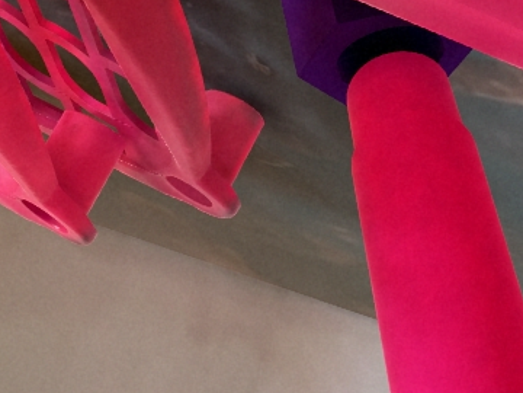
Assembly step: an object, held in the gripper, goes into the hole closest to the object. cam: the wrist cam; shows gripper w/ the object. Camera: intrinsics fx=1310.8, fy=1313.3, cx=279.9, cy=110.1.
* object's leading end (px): [397, 93]
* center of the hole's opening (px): [390, 58]
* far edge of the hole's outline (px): [397, 86]
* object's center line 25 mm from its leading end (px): [414, 162]
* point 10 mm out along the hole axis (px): [399, 96]
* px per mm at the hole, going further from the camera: 2.4
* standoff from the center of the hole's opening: 7.2 mm
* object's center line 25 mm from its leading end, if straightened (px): [423, 193]
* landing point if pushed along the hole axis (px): [391, 66]
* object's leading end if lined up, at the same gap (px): [397, 86]
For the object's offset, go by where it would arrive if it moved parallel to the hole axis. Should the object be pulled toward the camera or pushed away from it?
pulled
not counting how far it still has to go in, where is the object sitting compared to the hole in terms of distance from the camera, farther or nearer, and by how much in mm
farther, 3.1 mm
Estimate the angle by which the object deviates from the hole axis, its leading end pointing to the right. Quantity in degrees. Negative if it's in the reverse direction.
0
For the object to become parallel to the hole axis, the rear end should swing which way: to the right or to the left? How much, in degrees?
0 degrees
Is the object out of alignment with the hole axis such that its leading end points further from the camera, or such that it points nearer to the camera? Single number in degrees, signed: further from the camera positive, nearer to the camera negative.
24
